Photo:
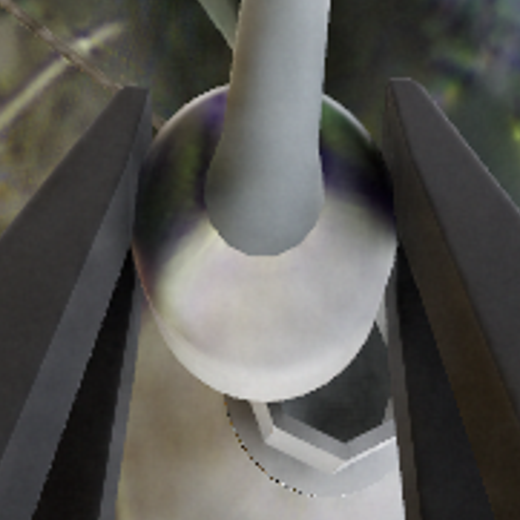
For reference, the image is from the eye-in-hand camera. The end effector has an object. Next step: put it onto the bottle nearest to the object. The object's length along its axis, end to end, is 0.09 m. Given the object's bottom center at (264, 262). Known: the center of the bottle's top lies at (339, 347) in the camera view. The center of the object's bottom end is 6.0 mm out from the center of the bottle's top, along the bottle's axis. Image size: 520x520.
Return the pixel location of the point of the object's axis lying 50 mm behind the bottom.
(263, 73)
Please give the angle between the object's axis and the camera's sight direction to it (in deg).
14°
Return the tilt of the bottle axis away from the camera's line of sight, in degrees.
12°
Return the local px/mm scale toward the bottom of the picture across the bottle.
10.8
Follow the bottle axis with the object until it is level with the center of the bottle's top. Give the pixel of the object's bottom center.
(260, 275)
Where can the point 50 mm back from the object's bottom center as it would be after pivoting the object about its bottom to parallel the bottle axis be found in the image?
(312, 82)
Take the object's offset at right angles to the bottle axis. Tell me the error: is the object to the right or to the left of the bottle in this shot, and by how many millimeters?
To the left, 8 millimeters
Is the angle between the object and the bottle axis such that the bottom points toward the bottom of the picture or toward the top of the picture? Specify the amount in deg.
Down, 1°
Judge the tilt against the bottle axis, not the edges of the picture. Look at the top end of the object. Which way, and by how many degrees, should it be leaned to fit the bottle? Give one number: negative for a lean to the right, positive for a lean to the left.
-4°
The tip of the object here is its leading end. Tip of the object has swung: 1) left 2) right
2
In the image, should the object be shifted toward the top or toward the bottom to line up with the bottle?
Toward the bottom
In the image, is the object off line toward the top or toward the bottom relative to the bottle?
Toward the top
